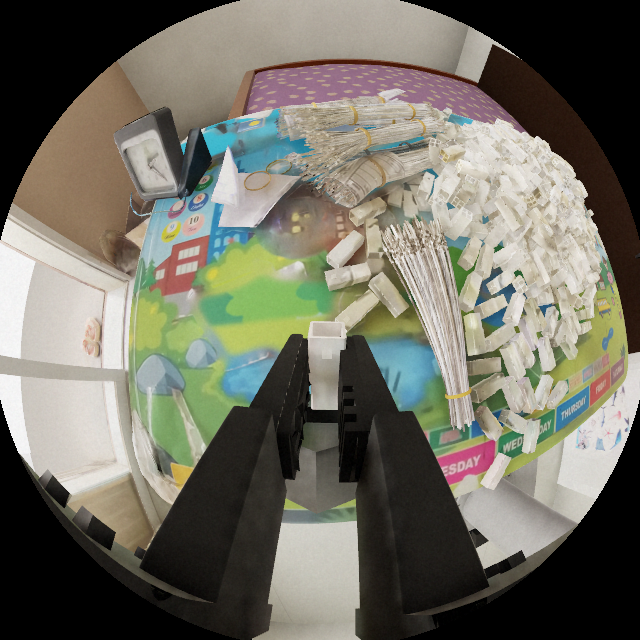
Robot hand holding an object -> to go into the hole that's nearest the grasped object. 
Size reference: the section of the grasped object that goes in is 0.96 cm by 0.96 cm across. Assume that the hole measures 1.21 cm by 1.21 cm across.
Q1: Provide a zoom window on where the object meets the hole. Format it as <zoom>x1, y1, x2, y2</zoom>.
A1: <zoom>260, 290, 400, 430</zoom>
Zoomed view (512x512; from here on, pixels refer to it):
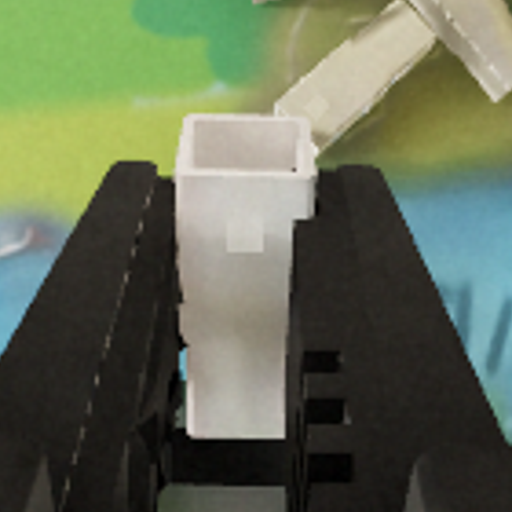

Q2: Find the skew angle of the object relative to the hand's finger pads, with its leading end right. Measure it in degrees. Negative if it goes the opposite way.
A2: 0

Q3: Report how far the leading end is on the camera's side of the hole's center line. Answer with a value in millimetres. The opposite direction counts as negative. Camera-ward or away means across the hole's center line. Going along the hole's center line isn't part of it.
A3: 0.3

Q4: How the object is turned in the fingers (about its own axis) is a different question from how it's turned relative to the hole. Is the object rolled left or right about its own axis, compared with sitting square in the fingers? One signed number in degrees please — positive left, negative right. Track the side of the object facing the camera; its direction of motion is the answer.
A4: -1

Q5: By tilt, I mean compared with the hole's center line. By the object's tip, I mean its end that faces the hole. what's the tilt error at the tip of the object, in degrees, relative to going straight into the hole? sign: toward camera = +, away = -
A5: -22°

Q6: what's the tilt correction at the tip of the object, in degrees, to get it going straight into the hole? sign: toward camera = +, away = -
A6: +22°

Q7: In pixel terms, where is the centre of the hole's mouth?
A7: (222, 454)

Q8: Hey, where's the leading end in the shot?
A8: (240, 402)

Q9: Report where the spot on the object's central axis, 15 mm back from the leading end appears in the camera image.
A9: (243, 267)

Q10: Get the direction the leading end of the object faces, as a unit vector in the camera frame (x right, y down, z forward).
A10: [0.00, 0.91, 0.42]

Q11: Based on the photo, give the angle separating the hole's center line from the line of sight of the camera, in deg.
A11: 63 degrees

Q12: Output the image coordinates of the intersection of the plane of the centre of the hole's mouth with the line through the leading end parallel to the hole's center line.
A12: (239, 456)

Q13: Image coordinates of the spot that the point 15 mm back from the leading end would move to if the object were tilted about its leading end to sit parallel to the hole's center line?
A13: (241, 239)
